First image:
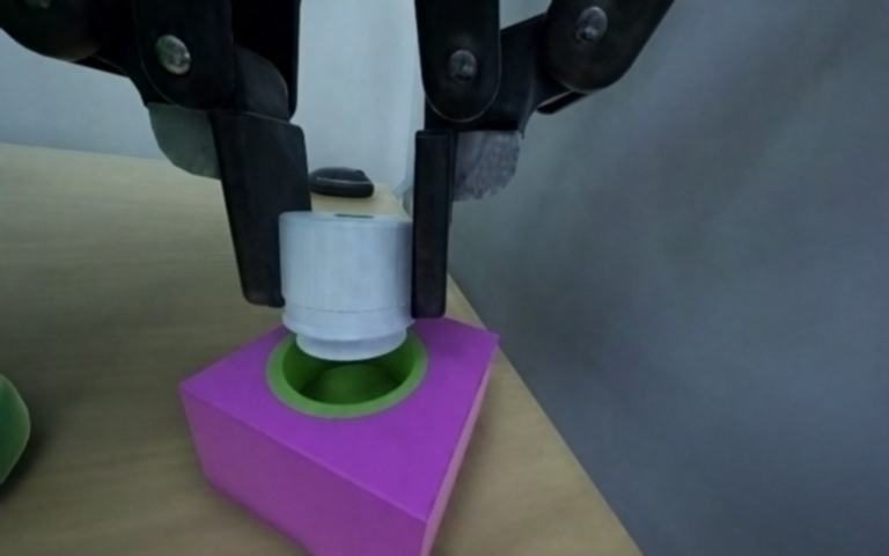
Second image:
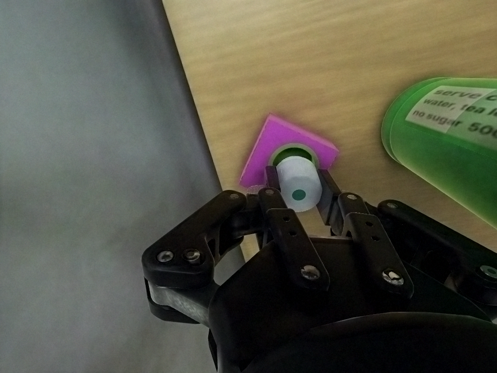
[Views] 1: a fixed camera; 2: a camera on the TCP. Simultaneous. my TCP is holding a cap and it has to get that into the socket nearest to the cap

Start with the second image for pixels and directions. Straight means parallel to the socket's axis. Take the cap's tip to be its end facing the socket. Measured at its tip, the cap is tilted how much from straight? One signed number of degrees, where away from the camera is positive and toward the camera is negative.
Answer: -11°
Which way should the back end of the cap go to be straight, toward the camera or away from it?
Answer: Toward the camera, by 11°.
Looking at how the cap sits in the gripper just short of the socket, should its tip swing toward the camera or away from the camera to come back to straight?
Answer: Its tip should swing 11° away from the camera.
